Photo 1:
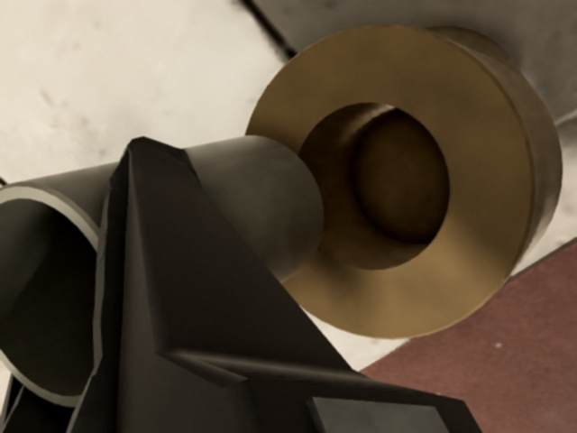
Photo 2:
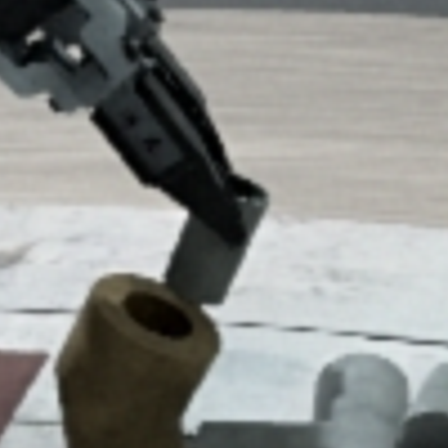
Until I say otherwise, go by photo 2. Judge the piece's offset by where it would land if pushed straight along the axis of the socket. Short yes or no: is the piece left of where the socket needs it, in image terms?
No

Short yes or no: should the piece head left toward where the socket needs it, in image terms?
Yes

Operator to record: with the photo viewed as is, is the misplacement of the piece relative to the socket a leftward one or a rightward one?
Rightward

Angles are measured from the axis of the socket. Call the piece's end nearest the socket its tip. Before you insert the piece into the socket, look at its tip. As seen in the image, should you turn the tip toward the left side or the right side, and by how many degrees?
The left side, 5.4 degrees

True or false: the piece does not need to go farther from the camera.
True

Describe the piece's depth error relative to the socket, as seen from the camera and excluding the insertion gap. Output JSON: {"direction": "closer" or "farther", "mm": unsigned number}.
{"direction": "farther", "mm": 12.8}

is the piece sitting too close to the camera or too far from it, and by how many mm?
too far from the camera, 12.8 mm
